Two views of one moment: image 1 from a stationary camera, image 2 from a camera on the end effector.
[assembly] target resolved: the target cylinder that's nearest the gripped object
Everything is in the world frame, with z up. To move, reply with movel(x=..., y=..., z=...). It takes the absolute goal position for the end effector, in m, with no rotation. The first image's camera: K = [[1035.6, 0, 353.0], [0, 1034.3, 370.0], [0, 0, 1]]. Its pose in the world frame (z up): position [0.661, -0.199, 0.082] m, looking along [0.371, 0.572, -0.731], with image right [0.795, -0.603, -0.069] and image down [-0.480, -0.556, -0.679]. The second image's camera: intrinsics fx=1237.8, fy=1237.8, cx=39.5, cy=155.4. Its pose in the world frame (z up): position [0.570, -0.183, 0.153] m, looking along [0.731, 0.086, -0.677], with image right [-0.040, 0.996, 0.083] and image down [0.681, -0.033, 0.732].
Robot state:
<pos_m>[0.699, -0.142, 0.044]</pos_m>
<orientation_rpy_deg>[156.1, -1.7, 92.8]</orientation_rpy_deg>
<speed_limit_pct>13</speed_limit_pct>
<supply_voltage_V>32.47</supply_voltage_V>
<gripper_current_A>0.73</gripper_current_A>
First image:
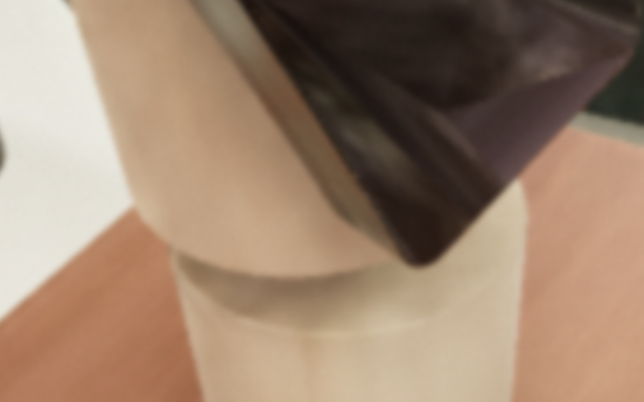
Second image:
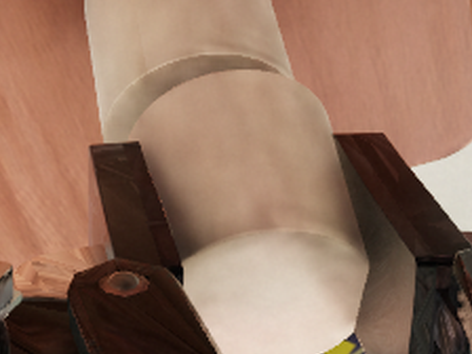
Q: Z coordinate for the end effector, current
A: 0.044 m
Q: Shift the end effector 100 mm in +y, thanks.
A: movel(x=0.699, y=-0.042, z=0.044)
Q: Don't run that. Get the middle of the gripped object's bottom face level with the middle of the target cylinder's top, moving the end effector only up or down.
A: movel(x=0.699, y=-0.142, z=0.040)
